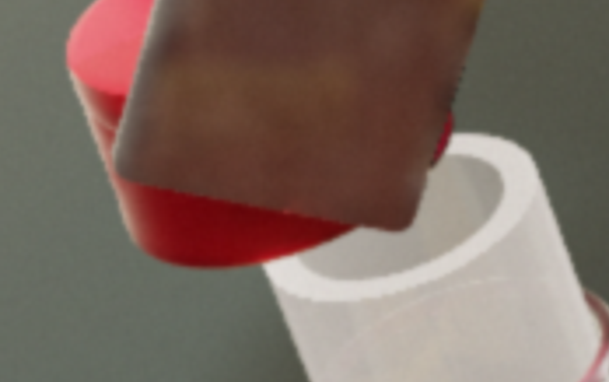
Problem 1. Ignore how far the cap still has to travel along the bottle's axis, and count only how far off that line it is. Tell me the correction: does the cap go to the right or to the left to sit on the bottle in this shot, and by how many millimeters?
To the right, 7.5 millimeters
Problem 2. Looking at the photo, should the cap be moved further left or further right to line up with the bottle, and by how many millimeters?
Further right, 7.5 mm
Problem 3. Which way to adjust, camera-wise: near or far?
Near.
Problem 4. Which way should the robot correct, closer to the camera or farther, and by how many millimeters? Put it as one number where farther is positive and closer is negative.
-11.1 mm
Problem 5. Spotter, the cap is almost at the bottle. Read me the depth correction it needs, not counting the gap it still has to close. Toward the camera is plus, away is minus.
+11.1 mm
